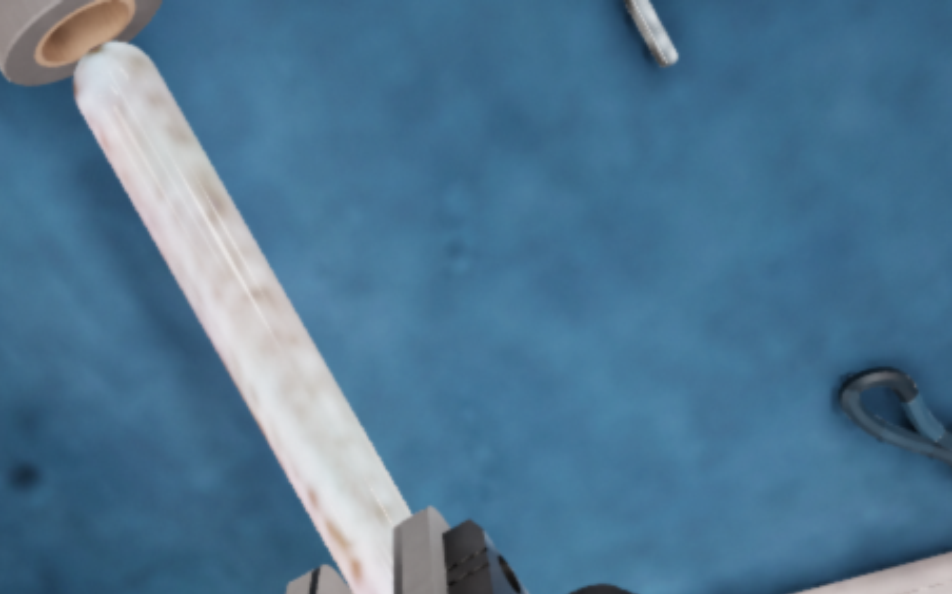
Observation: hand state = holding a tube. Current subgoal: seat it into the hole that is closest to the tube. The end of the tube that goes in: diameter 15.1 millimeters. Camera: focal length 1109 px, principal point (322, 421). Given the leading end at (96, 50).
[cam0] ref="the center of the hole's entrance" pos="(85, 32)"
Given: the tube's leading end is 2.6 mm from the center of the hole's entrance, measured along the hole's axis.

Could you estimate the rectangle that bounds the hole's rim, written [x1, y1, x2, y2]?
[41, 0, 129, 62]
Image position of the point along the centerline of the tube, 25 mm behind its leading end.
(165, 172)
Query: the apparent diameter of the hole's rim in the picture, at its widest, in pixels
100
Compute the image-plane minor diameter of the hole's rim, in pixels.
39
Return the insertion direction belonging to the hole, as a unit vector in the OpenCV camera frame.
[-0.52, -0.86, -0.02]
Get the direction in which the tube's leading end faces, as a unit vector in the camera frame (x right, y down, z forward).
[-0.49, -0.87, 0.06]
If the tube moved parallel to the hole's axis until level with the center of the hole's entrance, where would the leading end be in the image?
(88, 37)
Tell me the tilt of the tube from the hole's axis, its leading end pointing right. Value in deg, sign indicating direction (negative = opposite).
1
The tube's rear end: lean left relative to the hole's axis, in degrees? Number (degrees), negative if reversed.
1
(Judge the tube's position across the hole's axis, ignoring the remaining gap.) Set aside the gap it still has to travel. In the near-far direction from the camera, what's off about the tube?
It's too far from the camera.
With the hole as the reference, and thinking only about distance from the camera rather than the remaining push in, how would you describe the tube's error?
Further from the camera than the target
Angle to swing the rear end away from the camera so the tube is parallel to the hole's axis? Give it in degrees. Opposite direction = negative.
4
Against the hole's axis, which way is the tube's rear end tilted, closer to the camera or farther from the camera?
closer
